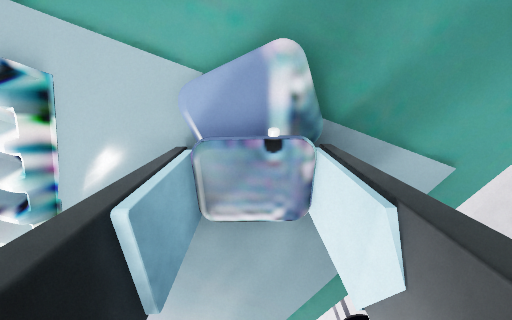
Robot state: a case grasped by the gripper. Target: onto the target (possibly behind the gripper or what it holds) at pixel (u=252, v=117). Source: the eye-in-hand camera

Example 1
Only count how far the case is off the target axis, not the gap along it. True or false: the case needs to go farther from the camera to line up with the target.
False
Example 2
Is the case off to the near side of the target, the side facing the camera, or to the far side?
far
